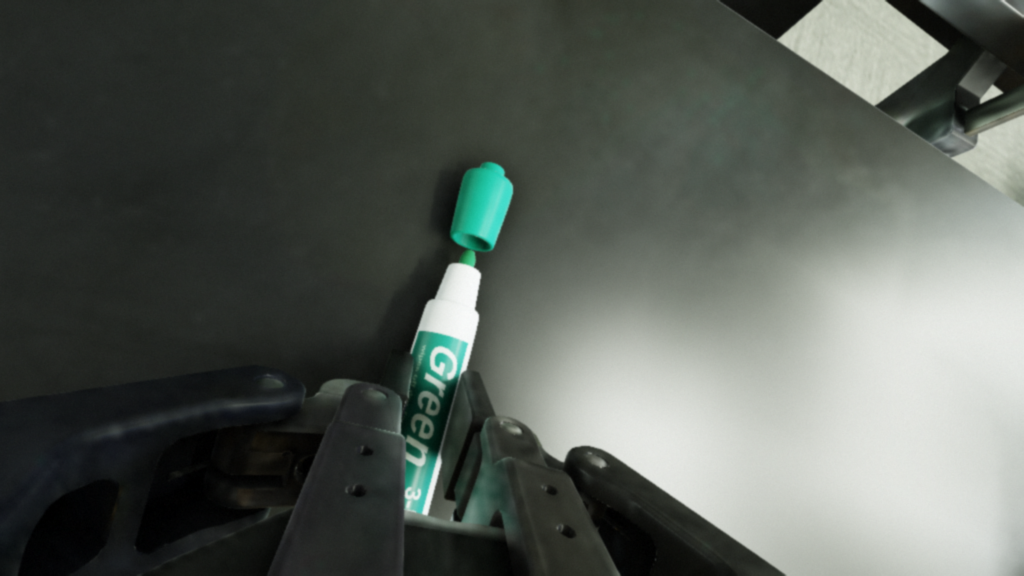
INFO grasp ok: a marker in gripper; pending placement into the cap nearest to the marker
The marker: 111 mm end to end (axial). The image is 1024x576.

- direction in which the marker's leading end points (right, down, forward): [0.22, -0.91, 0.34]
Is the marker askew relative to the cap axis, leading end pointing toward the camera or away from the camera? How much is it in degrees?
away, 4.9°
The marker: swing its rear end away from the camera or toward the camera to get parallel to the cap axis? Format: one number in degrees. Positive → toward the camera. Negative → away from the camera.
-4.9
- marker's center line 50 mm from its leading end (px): (427, 400)
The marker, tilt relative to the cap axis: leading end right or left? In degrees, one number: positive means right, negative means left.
-0.8
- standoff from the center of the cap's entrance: 4 mm
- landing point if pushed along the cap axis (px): (473, 240)
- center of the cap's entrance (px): (471, 242)
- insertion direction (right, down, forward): [0.25, -0.93, 0.26]
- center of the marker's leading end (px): (470, 251)
